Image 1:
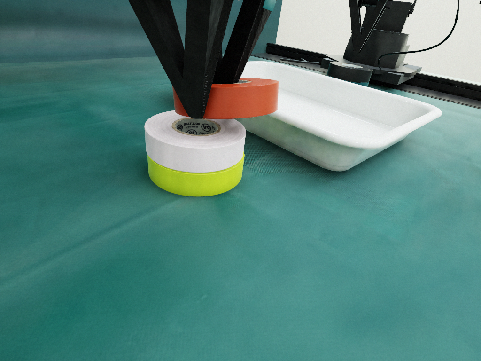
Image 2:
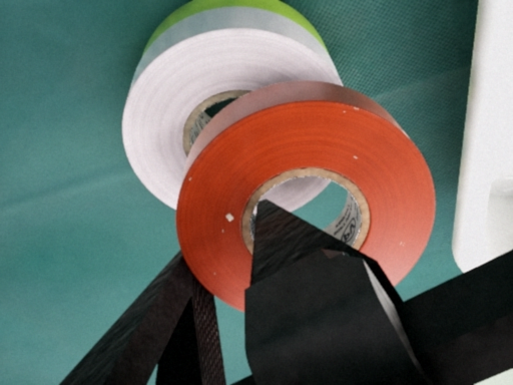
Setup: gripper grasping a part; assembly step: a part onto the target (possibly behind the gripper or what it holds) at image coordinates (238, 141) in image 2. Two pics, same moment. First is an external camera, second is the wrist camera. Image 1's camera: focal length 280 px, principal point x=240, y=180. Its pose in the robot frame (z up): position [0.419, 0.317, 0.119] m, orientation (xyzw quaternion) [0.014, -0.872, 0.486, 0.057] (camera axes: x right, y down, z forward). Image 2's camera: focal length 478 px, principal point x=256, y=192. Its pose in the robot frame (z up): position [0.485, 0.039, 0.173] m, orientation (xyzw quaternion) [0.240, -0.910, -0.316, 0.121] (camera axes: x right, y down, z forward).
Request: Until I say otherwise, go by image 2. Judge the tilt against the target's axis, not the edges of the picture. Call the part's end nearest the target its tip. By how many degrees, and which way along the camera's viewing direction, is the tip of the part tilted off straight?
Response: 11° away from the camera

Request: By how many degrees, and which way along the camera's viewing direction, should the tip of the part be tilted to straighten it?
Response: 11° toward the camera

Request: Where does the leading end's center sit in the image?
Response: x=298, y=194

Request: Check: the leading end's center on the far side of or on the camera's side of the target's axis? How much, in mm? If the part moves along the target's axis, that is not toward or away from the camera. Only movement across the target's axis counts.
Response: Far side, 13.4 mm

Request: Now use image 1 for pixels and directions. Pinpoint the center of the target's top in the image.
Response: x=196, y=125

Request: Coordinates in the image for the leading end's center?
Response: x=226, y=108

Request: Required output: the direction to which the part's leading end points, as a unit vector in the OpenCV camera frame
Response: [0.01, 0.91, 0.40]

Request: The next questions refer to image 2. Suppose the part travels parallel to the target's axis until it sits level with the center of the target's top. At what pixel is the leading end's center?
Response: x=292, y=166

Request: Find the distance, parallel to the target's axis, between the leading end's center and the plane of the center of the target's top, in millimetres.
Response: 15.5 mm

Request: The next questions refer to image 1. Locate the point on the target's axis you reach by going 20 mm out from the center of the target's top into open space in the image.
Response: x=197, y=99

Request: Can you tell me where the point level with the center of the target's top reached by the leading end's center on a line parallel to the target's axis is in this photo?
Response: x=224, y=128

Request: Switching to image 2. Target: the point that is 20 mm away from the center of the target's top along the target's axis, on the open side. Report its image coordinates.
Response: x=241, y=178

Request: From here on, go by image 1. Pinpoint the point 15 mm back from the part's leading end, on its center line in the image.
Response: x=225, y=87

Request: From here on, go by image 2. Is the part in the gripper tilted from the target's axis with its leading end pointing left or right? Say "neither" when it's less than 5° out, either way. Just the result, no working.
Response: neither

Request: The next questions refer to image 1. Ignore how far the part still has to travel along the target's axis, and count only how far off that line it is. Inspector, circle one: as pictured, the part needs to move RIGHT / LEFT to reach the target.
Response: Left
